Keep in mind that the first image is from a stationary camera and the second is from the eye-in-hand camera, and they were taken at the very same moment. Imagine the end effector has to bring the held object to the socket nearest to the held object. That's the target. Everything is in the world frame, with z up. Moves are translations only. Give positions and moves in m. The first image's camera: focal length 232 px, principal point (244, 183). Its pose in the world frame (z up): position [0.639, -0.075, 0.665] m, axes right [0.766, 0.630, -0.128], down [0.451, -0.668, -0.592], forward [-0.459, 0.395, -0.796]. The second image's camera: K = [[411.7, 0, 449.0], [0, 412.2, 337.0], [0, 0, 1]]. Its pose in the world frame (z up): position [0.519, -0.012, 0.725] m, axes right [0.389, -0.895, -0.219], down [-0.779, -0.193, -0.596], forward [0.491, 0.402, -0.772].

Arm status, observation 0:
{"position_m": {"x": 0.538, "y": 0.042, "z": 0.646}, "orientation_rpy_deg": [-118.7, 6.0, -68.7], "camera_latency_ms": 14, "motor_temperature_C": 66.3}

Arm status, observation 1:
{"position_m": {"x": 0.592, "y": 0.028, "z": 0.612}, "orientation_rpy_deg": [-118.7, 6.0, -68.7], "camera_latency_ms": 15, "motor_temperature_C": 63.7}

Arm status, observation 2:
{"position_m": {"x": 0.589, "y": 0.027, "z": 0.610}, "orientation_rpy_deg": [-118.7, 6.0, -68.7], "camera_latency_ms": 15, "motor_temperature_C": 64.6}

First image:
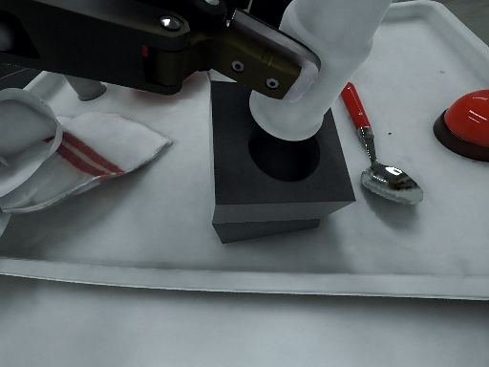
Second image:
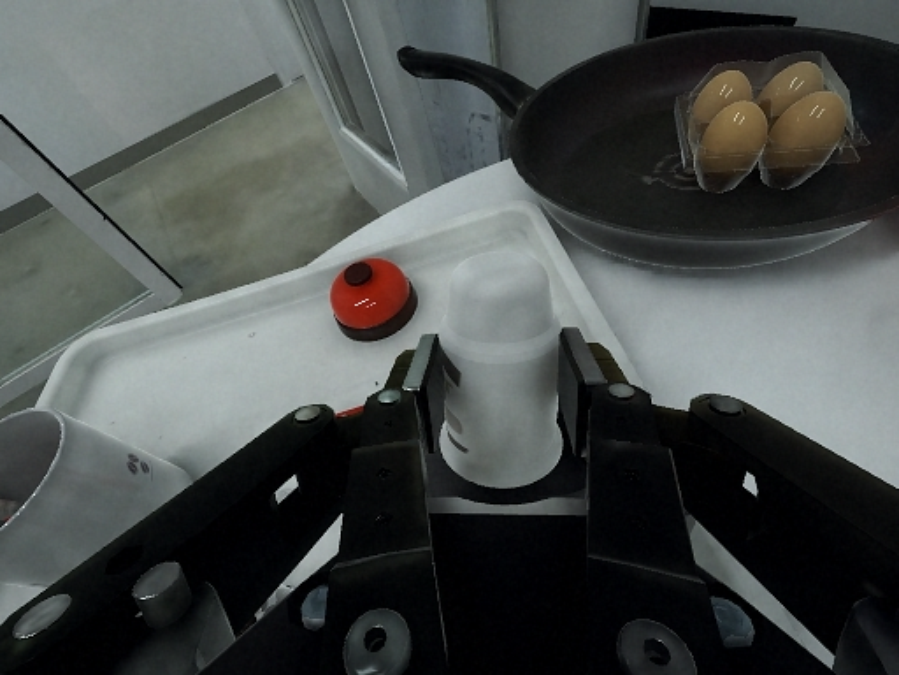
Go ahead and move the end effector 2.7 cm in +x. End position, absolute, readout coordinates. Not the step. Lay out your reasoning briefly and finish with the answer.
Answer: Now at {"x": 0.589, "y": 0.027, "z": 0.610}
Move by {"x": 0.027, "y": 0.000, "z": 0.000}
x: 0.589 + 0.027 = 0.616
y: 0.027 + 0.000 = 0.027
z: 0.610 + 0.000 = 0.610
So: {"x": 0.616, "y": 0.027, "z": 0.610}
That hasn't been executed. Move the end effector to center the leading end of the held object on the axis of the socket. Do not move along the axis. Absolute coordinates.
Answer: {"x": 0.602, "y": 0.013, "z": 0.605}
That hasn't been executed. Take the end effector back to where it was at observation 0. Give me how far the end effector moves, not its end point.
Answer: {"x": -0.051, "y": 0.015, "z": 0.036}
